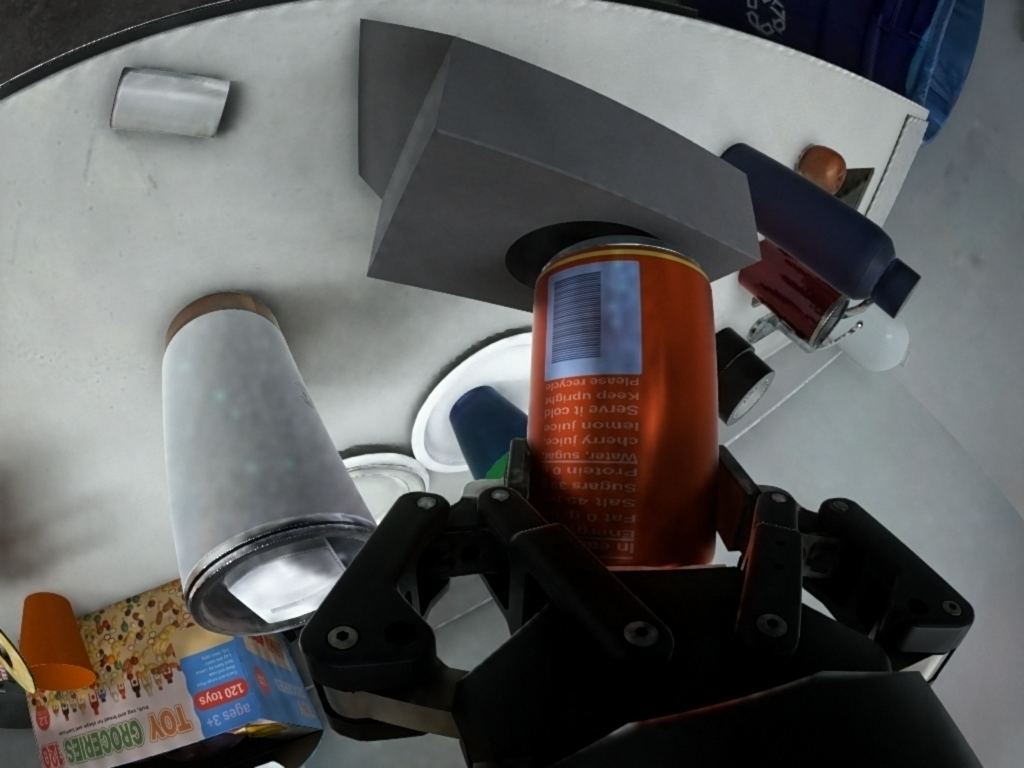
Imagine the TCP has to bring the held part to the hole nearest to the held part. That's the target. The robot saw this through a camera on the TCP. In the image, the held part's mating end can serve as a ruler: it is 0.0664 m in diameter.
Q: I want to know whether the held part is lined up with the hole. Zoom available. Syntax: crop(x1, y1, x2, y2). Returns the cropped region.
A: crop(380, 70, 910, 600)
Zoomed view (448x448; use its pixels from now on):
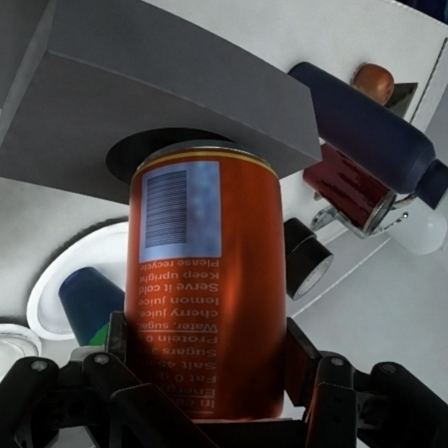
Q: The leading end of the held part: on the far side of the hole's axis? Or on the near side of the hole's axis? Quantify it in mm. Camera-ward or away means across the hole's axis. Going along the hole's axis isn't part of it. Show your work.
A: Leading end at (204, 167), hole at (176, 165)
Gap along the axis ≈ 4.9 mm
Pushed straight in, it lands at (204, 158)
Its miss has a component of 7.7 px to the near side
Scale that way ≈ 0.99 px/mm
Offset = 7.7 / 0.99 = 7.8 mm
Final answer: Near side, 7.8 mm
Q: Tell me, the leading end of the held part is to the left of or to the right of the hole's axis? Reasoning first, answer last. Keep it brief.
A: Leading end at (204, 167), hole at (176, 165)
Gap along the axis ≈ 4.9 mm
Pushed straight in, it lands at (204, 158)
Its miss has a component of 27.8 px right
Scale that way ≈ 2.16 px/mm
Offset = 27.8 / 2.16 = 12.9 mm
Final answer: Right
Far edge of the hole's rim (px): (179, 193)
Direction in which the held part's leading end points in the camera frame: [0.07, -0.98, 0.21]
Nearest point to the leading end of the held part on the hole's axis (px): (176, 174)
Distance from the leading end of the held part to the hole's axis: 15.0 mm
